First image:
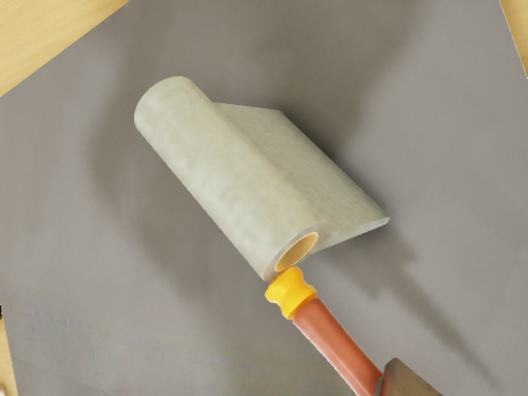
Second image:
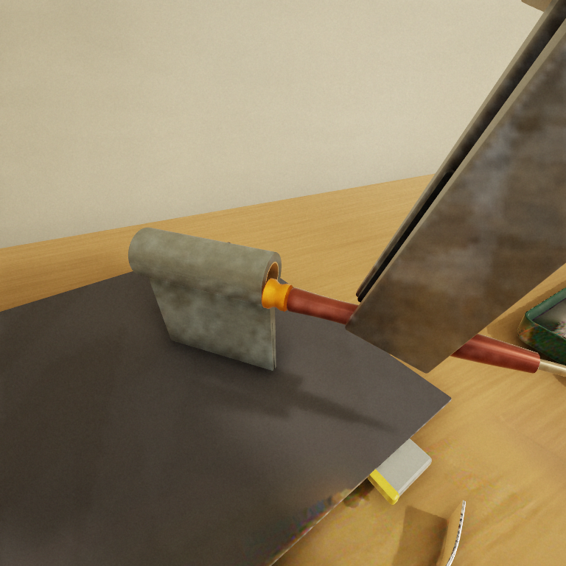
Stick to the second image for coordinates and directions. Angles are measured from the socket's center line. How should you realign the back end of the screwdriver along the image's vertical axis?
Tilt it up
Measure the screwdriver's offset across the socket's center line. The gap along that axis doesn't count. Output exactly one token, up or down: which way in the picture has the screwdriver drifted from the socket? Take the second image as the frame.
down
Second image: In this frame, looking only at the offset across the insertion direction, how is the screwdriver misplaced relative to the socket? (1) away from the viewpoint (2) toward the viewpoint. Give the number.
2
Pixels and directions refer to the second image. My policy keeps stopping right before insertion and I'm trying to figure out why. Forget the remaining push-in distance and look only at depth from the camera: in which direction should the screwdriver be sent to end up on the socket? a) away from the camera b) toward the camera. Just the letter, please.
a
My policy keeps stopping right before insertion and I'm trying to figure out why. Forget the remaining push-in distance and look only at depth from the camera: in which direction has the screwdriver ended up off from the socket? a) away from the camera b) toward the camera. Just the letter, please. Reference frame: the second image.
b
